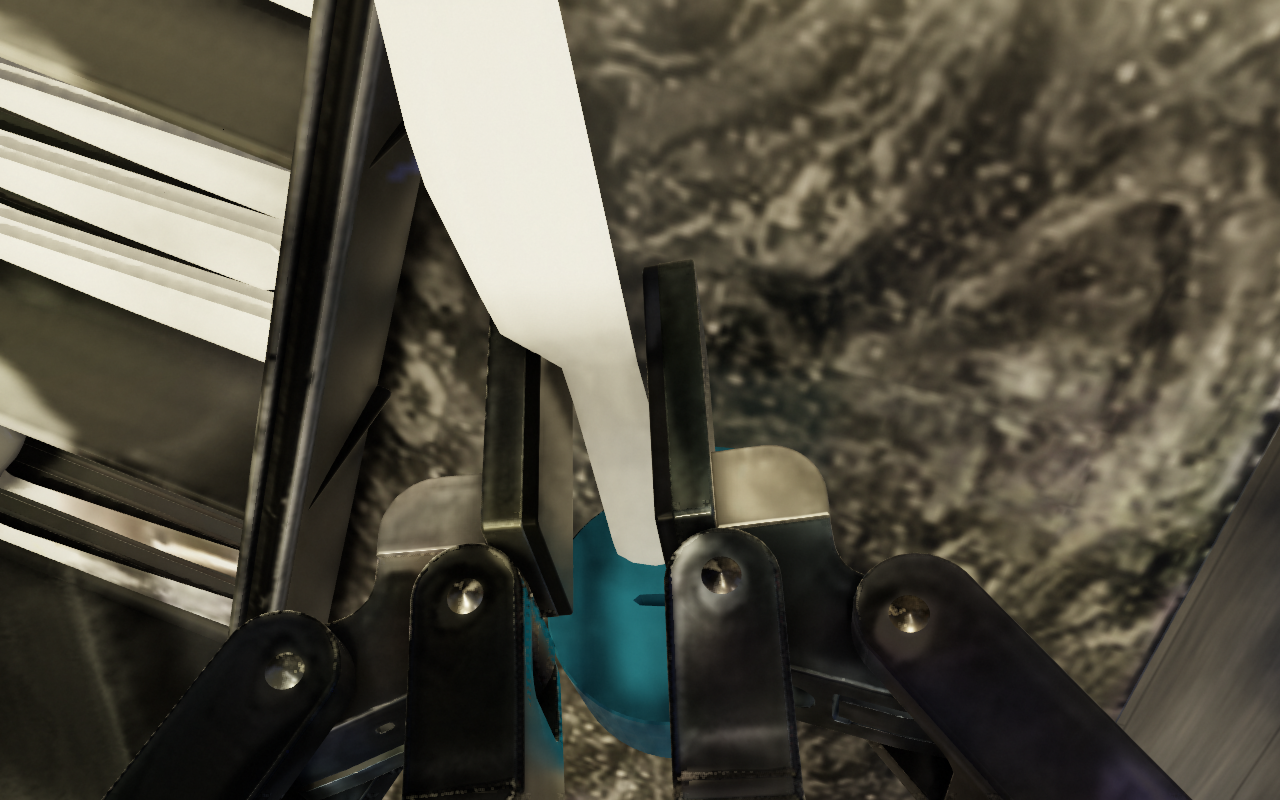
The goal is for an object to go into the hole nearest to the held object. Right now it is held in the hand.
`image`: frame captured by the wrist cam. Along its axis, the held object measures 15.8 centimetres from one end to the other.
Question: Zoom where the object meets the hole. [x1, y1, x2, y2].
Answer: [560, 410, 780, 630]
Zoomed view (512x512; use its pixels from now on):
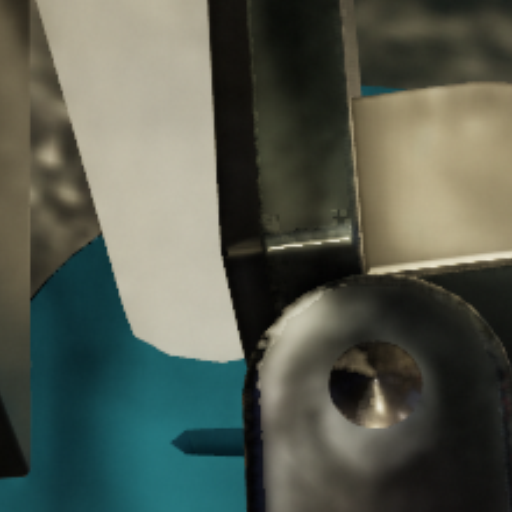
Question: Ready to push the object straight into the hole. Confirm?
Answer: Not yet. Tilt the object's back end 5 deg farther from the camera, pivoting on its leading end. Then push it straight in.
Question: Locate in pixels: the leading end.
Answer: [224, 352]
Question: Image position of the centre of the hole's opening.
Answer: [252, 442]
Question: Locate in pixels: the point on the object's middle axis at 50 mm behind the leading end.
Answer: [135, 108]
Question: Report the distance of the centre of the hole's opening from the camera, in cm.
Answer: 23.4 cm
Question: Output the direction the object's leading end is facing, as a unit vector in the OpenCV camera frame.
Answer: [0.12, 0.42, 0.90]
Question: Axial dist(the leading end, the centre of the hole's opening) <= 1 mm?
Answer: No
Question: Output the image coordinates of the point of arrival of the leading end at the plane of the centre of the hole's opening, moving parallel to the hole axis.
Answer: [252, 437]
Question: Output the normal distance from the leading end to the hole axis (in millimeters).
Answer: 0 mm
